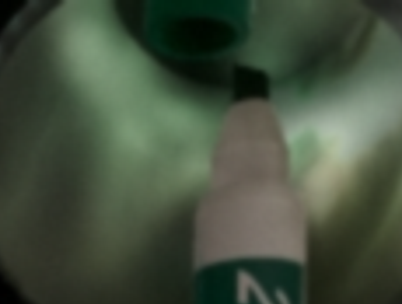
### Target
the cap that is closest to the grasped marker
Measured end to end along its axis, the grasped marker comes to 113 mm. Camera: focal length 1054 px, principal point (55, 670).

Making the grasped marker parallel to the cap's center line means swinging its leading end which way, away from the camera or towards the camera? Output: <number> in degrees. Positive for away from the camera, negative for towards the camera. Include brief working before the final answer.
If it were straight, the grasped marker would be seen about 67° from end-on
It's seen about 66° from end-on
Its rear end leans 67 - 66 = 1° towards the camera, so its leading end points away from the camera
=> -1
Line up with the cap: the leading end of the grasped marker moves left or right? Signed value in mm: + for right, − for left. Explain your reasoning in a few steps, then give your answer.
Leading end at (247, 64), cap at (197, 36)
Gap along the axis ≈ 5.5 mm
Pushed straight in, it lands at (249, 25)
Its miss has a component of 52.1 px right
Scale that way ≈ 6.6 px/mm
Offset = 52.1 / 6.6 = 7.9 mm
=> -7.9
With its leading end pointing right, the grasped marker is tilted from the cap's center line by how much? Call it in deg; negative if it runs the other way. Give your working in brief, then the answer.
Leading end at (247, 64)
30 mm back along its center line: (245, 268)
If it were straight, that would be at (233, 269)
The difference has a component of 11.1 px right
At about 6.53 px/mm, that's 11.1 / 6.53 = 1.7 mm
Its rear end leans asin(1.7 / 30) = 3° that way, so its leading end points left
=> -3
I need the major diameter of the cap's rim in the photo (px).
80
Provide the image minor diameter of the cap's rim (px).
38
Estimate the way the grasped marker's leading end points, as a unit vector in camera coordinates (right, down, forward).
[-0.01, -0.99, -0.10]
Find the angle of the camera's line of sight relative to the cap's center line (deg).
66
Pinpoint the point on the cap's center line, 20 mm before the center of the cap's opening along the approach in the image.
(189, 171)
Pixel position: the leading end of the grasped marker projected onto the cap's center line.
(194, 74)
